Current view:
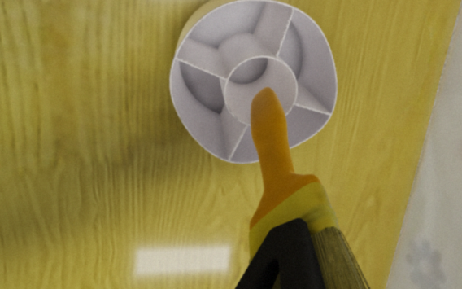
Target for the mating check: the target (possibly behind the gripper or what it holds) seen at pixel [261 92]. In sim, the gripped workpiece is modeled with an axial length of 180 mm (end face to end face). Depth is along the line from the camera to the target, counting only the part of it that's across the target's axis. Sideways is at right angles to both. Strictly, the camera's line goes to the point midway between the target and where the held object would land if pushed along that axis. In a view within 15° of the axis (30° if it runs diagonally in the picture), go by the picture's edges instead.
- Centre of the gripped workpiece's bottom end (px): [262, 93]
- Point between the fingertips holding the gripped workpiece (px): [300, 233]
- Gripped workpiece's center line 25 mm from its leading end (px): [265, 109]
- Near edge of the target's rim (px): [244, 62]
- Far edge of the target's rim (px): [277, 120]
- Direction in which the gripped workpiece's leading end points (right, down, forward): [-0.15, -0.44, 0.89]
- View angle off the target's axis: 20°
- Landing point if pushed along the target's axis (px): [261, 92]
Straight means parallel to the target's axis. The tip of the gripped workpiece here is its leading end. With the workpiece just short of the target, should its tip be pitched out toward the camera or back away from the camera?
Back away from the camera
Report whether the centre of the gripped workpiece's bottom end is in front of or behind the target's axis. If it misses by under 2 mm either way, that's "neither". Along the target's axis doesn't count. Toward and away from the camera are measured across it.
neither
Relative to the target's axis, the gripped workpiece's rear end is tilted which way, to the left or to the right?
Left
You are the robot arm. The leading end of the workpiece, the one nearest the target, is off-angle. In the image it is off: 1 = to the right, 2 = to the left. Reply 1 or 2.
1
